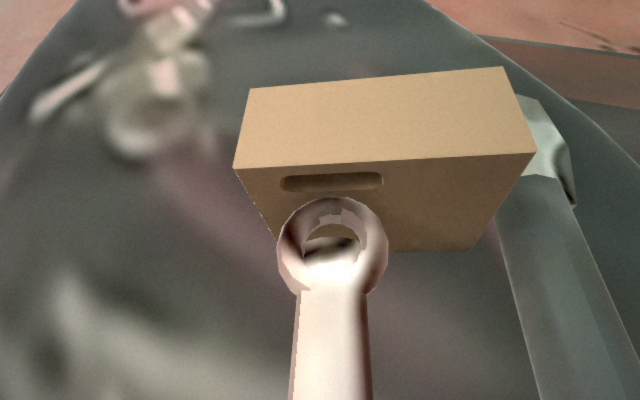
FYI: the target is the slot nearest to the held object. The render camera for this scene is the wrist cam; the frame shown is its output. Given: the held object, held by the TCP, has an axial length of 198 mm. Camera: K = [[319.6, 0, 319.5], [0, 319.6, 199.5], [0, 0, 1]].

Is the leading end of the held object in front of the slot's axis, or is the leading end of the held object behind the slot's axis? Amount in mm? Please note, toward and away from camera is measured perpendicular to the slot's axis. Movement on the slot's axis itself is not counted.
3.5 mm behind
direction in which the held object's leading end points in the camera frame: [0.04, -0.74, 0.67]
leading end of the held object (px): (331, 198)
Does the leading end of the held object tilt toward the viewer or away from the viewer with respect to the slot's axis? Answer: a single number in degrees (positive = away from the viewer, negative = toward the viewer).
10
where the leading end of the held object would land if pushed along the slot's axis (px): (331, 190)
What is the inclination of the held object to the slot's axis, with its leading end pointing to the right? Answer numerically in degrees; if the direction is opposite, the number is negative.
0
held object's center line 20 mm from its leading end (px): (330, 264)
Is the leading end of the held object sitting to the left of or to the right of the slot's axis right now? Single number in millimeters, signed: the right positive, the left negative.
0.2
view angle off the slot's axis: 55 degrees
